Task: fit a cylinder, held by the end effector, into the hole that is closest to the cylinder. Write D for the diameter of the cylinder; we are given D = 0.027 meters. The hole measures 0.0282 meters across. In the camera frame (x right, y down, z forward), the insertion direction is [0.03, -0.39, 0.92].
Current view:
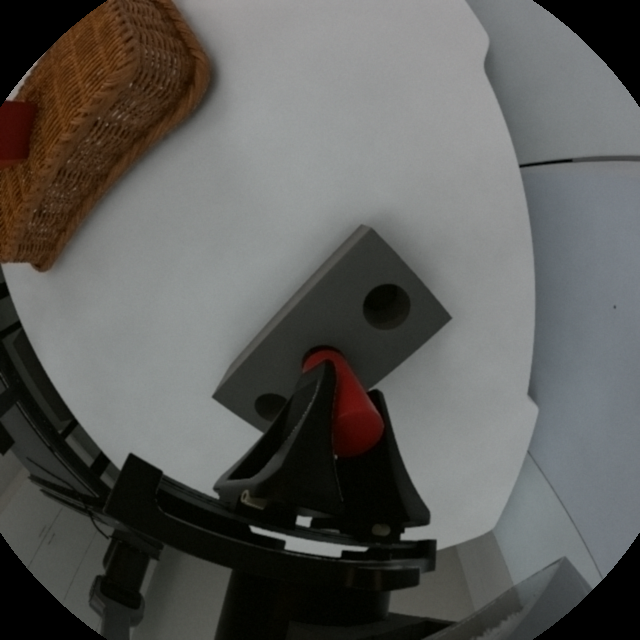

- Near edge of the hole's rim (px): [324, 344]
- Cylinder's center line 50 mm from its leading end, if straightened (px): [322, 430]

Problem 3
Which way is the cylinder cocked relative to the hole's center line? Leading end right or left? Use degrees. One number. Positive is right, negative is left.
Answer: -13

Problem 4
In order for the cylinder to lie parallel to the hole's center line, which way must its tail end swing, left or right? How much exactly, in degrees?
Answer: Left, 13 deg

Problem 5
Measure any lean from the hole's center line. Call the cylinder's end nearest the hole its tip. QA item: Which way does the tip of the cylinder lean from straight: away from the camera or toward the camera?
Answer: The tip leans 5° away from the camera.

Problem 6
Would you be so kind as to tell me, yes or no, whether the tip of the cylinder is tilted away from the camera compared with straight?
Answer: Yes
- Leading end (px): [324, 370]

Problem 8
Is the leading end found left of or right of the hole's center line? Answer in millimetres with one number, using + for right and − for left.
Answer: 0
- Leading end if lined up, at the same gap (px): [323, 369]
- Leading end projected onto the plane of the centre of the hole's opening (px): [324, 365]
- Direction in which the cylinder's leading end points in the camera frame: [-0.19, -0.30, 0.94]
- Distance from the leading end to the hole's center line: 1 mm
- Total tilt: 14 deg
